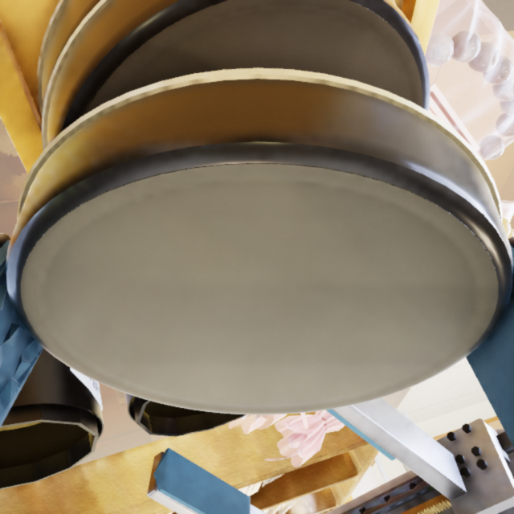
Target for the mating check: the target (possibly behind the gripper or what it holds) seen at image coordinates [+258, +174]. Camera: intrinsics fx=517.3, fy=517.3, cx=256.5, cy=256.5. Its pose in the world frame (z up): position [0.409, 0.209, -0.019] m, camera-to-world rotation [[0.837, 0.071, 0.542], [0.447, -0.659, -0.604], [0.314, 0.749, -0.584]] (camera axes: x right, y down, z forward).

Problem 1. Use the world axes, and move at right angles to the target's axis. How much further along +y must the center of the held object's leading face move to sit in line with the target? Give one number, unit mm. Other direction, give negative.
3.4
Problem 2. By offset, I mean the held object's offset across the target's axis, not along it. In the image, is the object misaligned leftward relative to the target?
Yes
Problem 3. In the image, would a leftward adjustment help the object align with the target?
No
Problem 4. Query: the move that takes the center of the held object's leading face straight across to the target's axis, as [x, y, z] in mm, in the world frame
[5.1, 3.4, 0.0]
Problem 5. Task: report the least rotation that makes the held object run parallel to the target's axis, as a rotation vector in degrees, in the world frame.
[-9, 16, 0]
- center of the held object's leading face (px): (259, 269)
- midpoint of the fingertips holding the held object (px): (258, 292)
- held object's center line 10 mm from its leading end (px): (258, 328)
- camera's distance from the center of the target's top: 9.0 cm
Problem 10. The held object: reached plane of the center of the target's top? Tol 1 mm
no
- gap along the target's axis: 18.8 mm
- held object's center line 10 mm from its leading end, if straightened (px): (282, 325)
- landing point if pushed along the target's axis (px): (224, 185)
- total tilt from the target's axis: 19 degrees
